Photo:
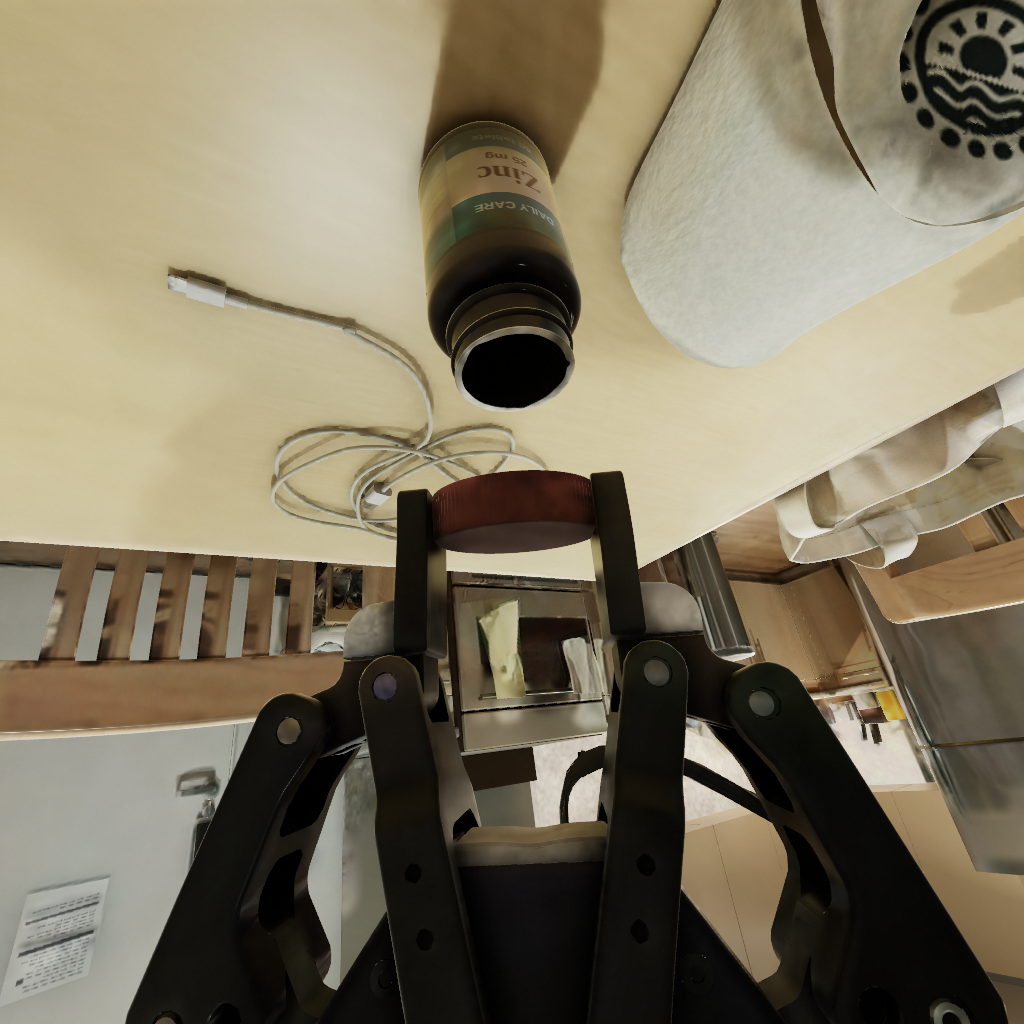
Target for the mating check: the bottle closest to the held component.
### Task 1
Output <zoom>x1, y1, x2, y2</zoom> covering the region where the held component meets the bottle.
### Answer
<zoom>340, 260, 670, 590</zoom>
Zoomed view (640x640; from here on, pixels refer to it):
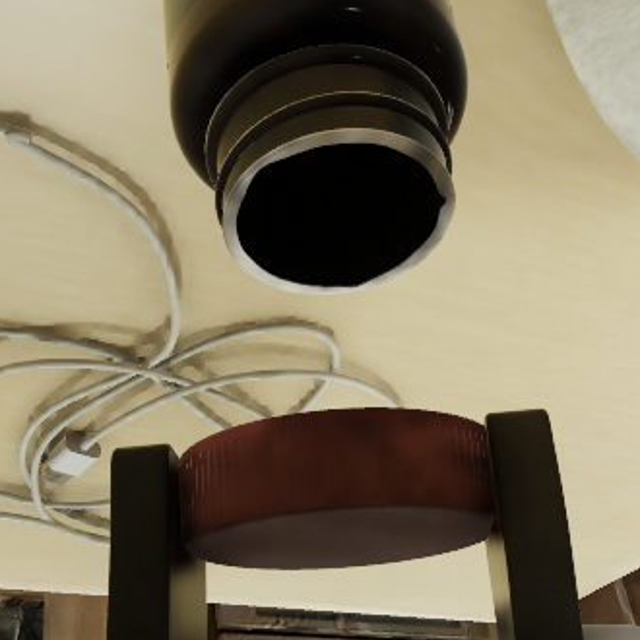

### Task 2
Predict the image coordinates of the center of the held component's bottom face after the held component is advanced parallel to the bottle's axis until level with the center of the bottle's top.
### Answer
(302, 219)

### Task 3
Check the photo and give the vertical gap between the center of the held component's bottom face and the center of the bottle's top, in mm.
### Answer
40.3 mm

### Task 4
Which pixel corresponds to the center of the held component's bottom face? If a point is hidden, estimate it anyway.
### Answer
(338, 459)

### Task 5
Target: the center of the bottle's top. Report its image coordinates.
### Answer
(339, 222)

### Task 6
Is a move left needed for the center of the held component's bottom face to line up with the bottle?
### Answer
No

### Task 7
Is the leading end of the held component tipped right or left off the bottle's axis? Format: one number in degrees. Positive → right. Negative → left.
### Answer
4.3

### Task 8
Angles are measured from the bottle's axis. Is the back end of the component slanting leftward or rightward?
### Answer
It slants leftward.

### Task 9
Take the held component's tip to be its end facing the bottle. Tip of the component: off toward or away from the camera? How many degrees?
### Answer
Toward, 11.8°

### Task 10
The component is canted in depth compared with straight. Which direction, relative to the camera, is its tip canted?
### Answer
Toward the camera

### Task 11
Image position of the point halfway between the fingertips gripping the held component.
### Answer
(337, 449)

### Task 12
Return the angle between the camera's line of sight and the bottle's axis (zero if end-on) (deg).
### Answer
49.0 degrees

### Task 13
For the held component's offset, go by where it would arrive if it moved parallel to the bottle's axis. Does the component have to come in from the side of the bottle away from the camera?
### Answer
No

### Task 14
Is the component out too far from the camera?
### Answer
No

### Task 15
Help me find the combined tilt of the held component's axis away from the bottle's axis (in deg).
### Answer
12.5 degrees
